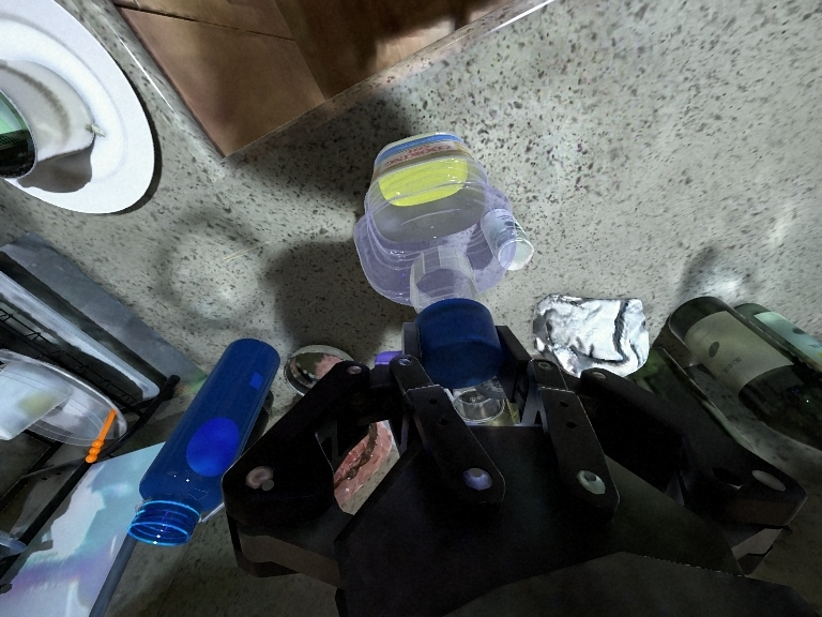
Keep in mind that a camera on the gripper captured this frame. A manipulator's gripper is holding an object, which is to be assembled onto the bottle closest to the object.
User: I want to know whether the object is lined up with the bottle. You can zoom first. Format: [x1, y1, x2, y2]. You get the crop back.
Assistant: [360, 220, 540, 400]
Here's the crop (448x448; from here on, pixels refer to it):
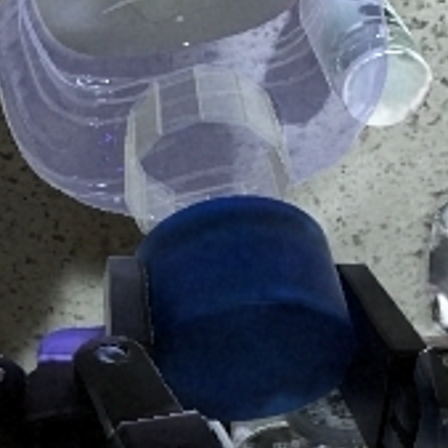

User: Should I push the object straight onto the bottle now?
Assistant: No. Swing the object's back end 11° to the near side, pivoting on its leading end. Shift the object 2.0 mm left and 12.7 mm to the near side. Then push it straight on.

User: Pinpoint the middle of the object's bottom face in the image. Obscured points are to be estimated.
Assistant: [229, 261]

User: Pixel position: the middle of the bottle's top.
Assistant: [208, 189]

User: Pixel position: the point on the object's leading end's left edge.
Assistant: [132, 276]

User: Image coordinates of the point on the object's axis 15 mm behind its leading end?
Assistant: [239, 319]

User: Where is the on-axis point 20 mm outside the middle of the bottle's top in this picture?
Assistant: [217, 249]

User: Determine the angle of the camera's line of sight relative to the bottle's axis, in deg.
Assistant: 35

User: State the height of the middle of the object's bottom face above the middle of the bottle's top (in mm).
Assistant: 9.0

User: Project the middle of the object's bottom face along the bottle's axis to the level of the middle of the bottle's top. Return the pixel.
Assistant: [225, 235]

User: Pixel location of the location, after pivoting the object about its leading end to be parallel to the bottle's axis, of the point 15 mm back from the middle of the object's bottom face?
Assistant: [236, 309]
